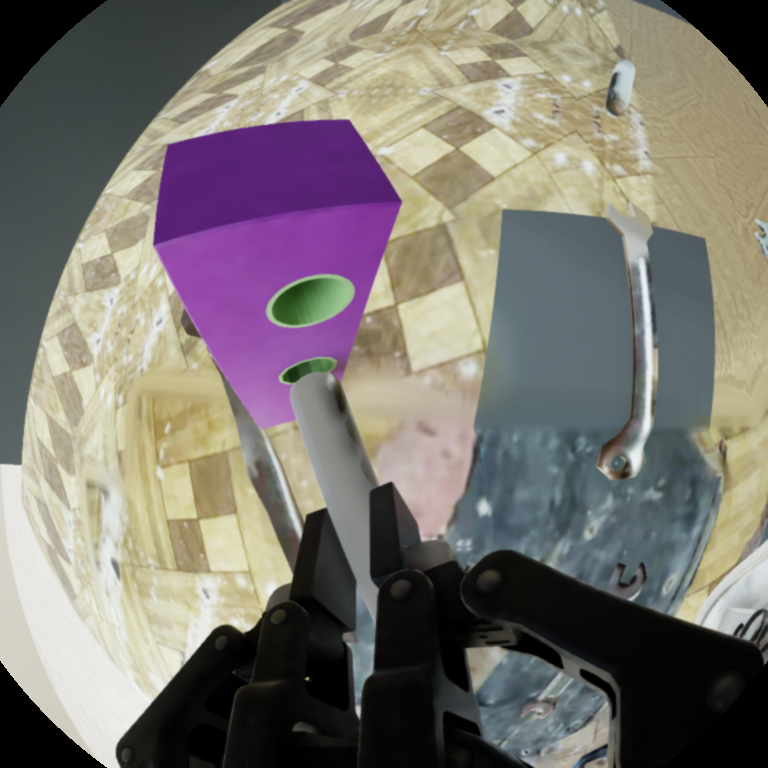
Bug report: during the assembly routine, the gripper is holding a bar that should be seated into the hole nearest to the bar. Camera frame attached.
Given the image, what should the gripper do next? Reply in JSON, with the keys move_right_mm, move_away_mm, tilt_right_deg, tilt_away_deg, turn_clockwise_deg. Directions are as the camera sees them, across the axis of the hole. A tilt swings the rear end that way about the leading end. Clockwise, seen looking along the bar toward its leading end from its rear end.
{"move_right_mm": -0.3, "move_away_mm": 0.4, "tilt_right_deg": -1, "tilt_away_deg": 3, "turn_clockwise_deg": 0}
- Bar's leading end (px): [310, 376]
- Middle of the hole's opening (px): [308, 371]
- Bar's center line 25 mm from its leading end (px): [331, 439]
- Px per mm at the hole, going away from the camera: 0.9
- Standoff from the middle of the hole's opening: 2.3 mm
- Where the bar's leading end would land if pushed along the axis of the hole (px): [308, 370]
